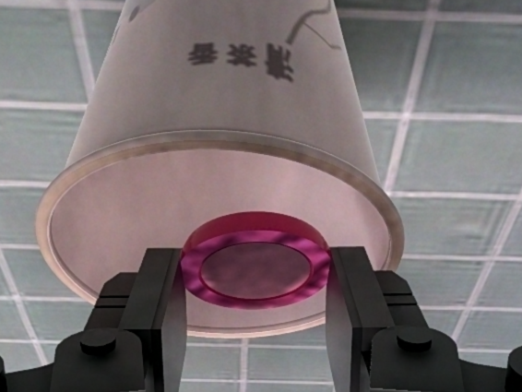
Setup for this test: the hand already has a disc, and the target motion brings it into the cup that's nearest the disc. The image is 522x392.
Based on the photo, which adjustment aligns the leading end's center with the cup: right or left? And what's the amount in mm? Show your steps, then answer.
Leading end at (255,247), cup at (221,255)
Gap along the axis ≈ 1.8 mm
Pushed straight in, it lands at (255,239)
Its miss has a component of 33.4 px right
Scale that way ≈ 5.0 px/mm
Offset = 33.4 / 5.0 = 6.7 mm
Answer: Left, 6.7 mm
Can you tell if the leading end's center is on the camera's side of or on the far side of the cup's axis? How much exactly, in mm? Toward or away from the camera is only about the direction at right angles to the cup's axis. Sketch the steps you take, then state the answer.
Leading end at (255,247), cup at (221,255)
Gap along the axis ≈ 1.8 mm
Pushed straight in, it lands at (255,239)
Its miss has a component of 16.3 px towards the camera
Scale that way ≈ 2.8 px/mm
Offset = 16.3 / 2.8 = 5.8 mm
Answer: Camera's side, 5.8 mm
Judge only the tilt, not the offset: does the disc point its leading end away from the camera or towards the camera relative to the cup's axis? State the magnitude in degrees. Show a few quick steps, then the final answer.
If it were straight, the disc would be seen about 56° from end-on
It's seen about 57° from end-on
Its back end leans 57 - 56 = 1° away from the camera, so its leading end points towards the camera
Answer: Towards, 1°
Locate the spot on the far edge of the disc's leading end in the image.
(253,284)
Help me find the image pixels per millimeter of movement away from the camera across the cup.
2.7
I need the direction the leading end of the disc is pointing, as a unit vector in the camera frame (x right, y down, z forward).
[-0.02, -0.82, 0.57]
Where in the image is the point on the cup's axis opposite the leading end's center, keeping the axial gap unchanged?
(221,262)
